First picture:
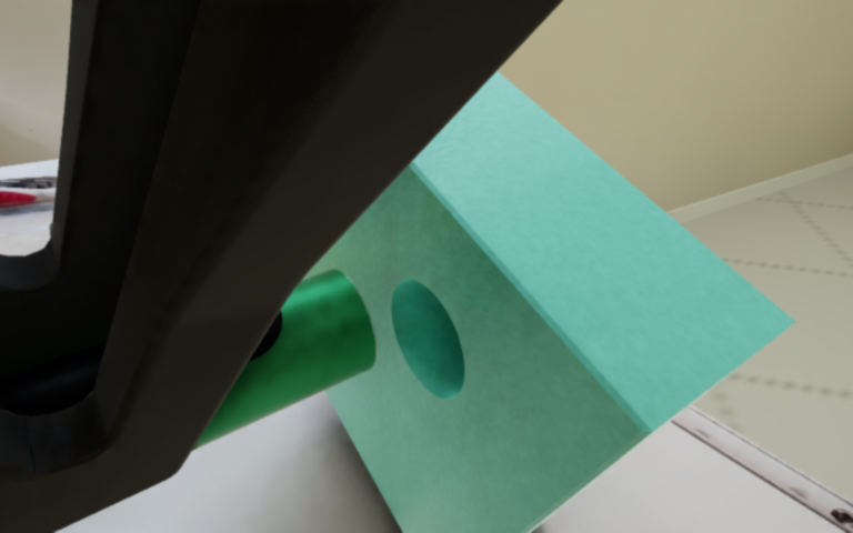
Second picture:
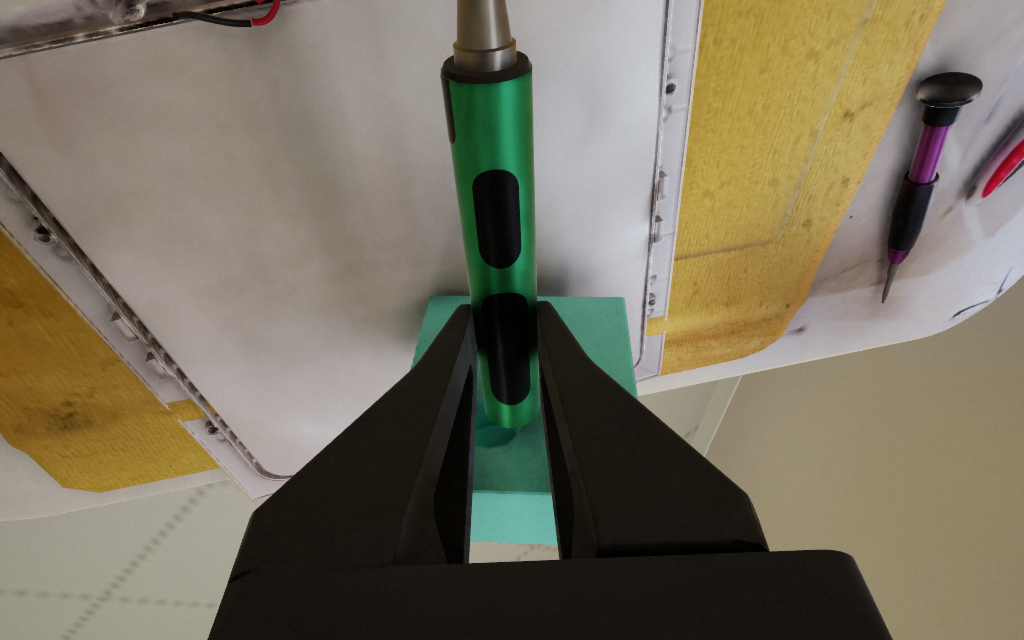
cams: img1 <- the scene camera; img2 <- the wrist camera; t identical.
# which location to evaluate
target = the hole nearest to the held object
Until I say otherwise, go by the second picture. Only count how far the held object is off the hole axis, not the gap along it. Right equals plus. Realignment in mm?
-7.0 mm
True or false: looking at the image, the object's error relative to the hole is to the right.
True
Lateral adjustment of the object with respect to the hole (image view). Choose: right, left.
Left
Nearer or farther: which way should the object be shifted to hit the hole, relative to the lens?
Farther
